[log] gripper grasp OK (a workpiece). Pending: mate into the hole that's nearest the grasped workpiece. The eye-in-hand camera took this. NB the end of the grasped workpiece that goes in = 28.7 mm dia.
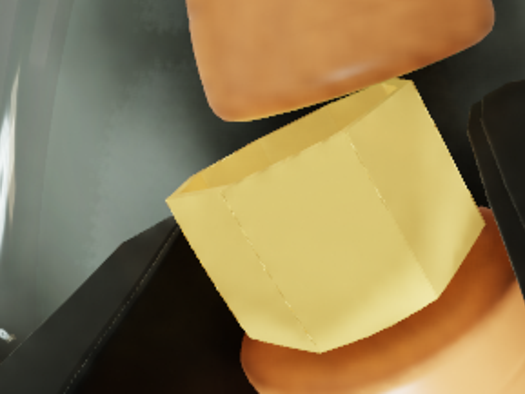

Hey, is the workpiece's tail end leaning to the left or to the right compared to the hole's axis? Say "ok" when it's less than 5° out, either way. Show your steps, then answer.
Leading end at (288, 136)
30 mm back along its center line: (401, 330)
If it were straight, that would be at (363, 349)
The difference has a component of 42.2 px to the right
At about 8.17 px/mm, that's 42.2 / 8.17 = 5.2 mm
Its tail end leans asin(5.2 / 30) = 10° that way, so its leading end points to the left
So: right
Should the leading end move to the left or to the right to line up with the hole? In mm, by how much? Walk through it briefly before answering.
Leading end at (288, 136), hole at (359, 82)
Gap along the axis ≈ 3.3 mm
Pushed straight in, it lands at (279, 109)
Its miss has a component of 85.0 px to the left
Scale that way ≈ 8.55 px/mm
Offset = 85.0 / 8.55 = 9.9 mm
So: 9.9 mm right
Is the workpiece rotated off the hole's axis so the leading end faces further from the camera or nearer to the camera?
nearer
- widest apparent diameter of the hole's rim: 250 px
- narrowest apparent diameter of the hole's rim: 10 px
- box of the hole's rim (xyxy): [240, 39, 477, 120]
